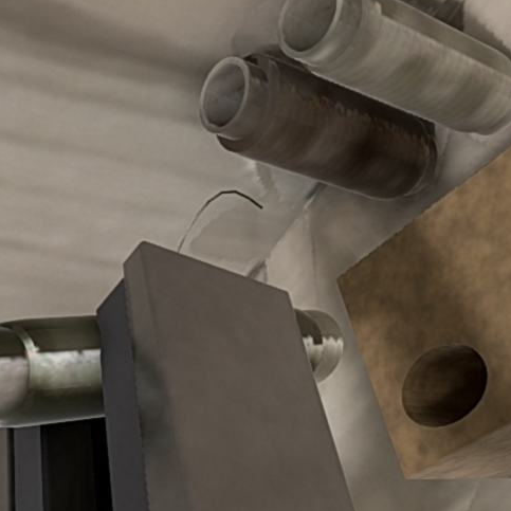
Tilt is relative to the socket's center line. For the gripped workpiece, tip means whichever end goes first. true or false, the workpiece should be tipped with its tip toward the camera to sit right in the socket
true
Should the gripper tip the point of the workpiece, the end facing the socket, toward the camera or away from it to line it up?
Toward the camera
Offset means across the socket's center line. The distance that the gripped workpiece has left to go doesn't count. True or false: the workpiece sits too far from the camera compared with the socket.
True
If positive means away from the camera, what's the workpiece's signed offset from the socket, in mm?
+5 mm
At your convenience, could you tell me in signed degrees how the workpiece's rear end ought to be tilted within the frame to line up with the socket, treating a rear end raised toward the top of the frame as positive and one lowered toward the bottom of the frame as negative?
+8°
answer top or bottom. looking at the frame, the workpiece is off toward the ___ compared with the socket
top
